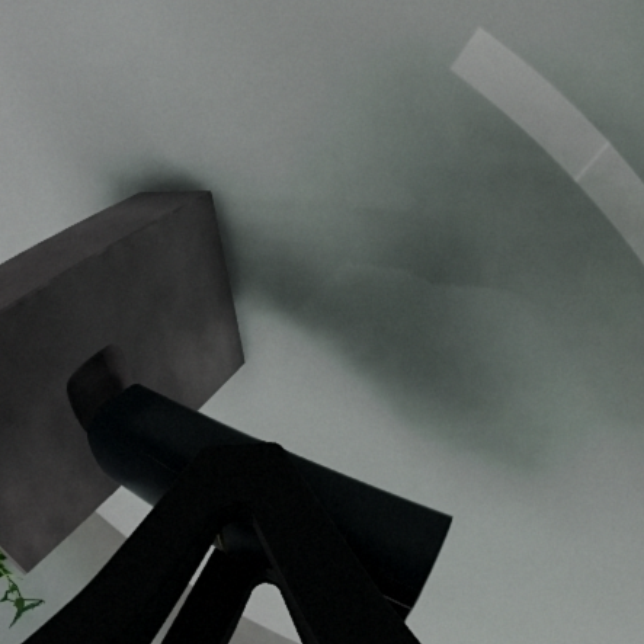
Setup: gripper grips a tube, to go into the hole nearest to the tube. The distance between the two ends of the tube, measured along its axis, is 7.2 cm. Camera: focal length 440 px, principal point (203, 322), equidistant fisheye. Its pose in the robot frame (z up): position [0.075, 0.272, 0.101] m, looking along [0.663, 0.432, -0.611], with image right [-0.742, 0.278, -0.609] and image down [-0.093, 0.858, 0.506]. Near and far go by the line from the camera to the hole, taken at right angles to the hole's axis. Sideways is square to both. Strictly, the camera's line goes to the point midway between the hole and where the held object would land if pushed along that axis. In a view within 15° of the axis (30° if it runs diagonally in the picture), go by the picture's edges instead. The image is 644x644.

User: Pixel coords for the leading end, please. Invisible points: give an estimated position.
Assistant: (123, 433)
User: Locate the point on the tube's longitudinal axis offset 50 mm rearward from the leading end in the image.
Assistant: (311, 534)
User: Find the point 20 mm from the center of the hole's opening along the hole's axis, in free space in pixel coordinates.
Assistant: (157, 418)
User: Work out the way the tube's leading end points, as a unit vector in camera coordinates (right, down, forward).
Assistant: [-0.76, -0.23, 0.61]
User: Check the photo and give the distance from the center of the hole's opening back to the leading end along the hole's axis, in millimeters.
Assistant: 13.1 mm
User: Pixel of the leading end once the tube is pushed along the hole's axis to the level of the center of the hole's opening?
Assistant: (90, 415)
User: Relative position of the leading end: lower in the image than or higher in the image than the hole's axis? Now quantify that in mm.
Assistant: Lower, 6.8 mm
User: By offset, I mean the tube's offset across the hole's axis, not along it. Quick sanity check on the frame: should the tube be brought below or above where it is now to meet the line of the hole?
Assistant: Above
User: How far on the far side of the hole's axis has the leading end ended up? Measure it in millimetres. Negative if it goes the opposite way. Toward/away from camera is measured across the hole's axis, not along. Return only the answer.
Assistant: -0.6
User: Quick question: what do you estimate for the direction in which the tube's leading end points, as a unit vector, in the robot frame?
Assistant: [0.99, -0.14, -0.02]
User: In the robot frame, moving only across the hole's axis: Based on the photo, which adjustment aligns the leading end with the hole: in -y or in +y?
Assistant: -y
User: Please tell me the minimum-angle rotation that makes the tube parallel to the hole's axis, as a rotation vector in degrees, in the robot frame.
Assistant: [0, -1, 2]
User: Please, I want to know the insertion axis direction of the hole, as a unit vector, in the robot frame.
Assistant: [0.99, -0.11, 0.00]
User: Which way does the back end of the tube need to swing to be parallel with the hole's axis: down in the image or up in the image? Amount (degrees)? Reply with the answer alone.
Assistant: Up, 2°
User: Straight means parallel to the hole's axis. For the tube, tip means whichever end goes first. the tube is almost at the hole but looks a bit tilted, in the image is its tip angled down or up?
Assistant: its tip is angled up.
